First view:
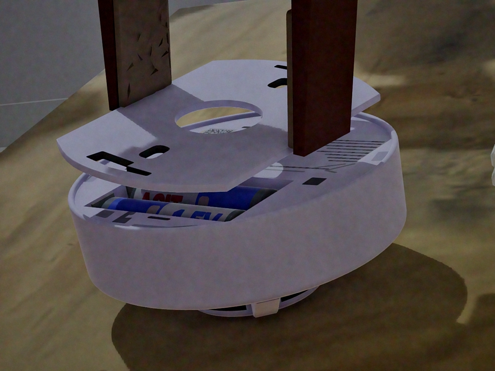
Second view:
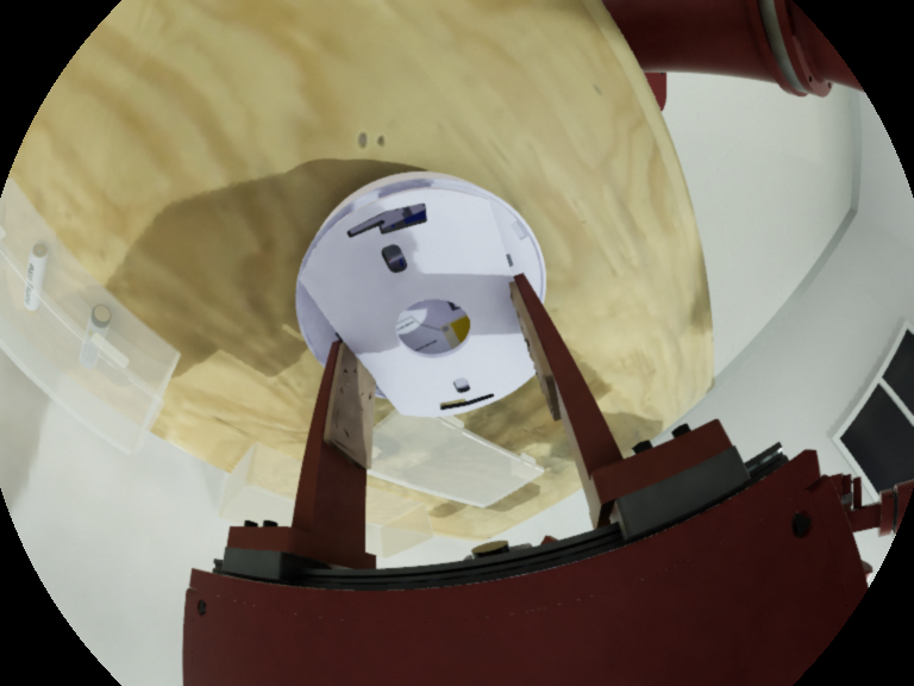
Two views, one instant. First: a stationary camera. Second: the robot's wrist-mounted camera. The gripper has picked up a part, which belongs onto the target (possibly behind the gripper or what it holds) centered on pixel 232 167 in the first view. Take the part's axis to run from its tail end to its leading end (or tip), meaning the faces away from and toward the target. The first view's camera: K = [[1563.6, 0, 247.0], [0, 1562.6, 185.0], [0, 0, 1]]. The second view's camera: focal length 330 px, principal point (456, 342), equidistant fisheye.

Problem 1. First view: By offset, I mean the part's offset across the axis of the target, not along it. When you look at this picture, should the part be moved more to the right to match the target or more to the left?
right
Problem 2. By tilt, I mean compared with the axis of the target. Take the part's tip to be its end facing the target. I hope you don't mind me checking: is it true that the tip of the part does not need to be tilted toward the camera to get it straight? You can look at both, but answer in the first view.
No
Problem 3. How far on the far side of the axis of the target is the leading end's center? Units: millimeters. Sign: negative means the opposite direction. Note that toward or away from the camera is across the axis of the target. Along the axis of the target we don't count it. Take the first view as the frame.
-0.3
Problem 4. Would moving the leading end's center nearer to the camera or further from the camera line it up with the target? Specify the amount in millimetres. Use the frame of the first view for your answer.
Further, 0.3 mm
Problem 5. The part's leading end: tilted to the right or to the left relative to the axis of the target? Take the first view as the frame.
Left
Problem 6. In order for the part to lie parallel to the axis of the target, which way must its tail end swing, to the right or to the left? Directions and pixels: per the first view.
Left
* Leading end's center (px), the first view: (221, 123)
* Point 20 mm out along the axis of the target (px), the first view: (219, 102)
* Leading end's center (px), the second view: (432, 327)
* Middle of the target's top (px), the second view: (426, 308)
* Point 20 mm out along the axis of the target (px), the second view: (435, 340)
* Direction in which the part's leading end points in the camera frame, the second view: [-0.08, -0.66, 0.75]
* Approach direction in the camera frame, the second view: [-0.23, -0.60, 0.77]
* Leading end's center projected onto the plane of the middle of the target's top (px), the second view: (426, 306)
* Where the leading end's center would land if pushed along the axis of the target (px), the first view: (230, 168)
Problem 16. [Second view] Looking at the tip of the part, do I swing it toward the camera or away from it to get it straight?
Away
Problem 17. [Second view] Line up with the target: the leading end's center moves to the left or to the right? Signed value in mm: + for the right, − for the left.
-0.3
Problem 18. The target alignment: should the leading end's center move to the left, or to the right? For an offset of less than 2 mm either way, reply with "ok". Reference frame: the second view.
ok
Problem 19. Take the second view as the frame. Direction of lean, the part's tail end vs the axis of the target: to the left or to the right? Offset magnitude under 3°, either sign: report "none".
Left
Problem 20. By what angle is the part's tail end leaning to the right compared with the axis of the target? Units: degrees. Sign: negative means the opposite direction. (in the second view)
-8.9
